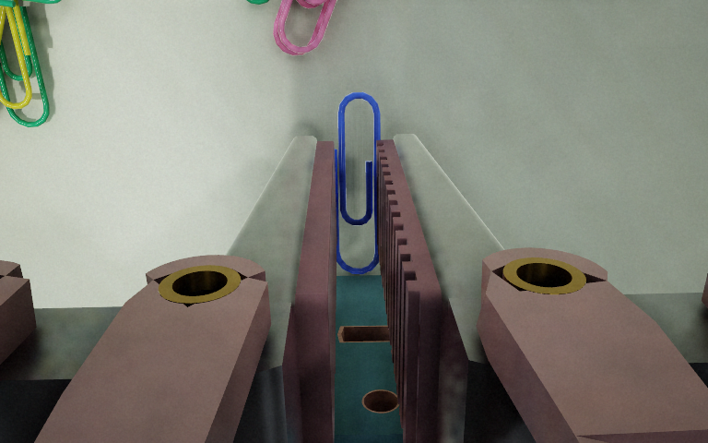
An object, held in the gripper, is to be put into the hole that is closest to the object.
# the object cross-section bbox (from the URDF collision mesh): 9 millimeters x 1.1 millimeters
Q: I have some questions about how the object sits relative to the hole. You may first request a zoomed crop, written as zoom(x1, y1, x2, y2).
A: zoom(200, 50, 510, 360)
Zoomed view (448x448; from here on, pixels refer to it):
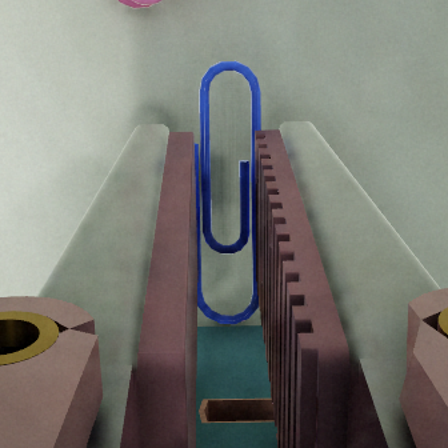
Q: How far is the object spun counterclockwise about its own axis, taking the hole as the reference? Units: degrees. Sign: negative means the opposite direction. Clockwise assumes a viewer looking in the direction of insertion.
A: -9
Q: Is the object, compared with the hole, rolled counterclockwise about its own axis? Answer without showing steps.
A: no
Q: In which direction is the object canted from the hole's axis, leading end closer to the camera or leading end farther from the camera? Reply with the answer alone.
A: closer
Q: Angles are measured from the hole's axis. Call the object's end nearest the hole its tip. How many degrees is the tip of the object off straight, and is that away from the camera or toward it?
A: 3°, toward the camera
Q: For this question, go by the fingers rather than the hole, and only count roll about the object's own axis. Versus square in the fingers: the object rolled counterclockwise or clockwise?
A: clockwise
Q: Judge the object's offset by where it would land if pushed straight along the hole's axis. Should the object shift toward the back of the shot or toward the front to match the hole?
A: Toward the front
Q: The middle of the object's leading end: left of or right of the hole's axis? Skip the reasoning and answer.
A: left
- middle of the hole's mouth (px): (255, 410)
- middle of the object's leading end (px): (227, 324)
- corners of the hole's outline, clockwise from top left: (204, 400), (304, 398), (307, 419), (203, 421)
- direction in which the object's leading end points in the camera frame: [0.02, 0.96, 0.28]
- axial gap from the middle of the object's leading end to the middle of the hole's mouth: 11.3 mm
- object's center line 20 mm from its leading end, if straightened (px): (224, 175)
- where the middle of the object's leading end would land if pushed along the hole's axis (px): (229, 400)
